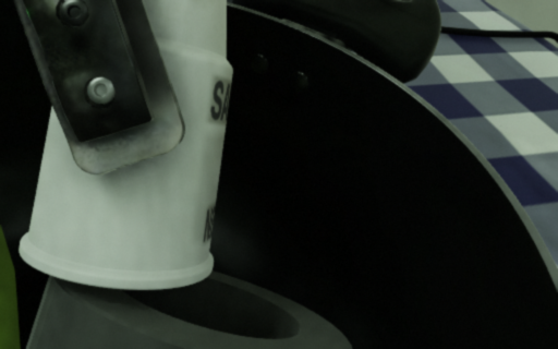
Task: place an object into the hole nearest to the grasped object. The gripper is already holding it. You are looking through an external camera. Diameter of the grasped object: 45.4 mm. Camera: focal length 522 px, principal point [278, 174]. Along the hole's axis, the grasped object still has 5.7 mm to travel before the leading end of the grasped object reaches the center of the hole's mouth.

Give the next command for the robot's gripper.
Swing the object's back end 7.8 degrees to the right and 6.3 degrees further from the camera, pivoting on its leading end. Move the object 24.4 mm to the right and 6.0 mm further from the camera. Then guide it straight in.
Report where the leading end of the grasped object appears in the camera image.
[120, 256]
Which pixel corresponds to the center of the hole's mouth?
[209, 298]
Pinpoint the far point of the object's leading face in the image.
[134, 234]
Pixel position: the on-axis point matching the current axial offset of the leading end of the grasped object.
[215, 278]
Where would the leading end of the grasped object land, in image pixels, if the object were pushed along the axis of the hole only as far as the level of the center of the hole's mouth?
[113, 278]
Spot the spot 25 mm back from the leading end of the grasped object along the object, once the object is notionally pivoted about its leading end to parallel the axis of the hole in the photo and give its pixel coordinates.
[151, 159]
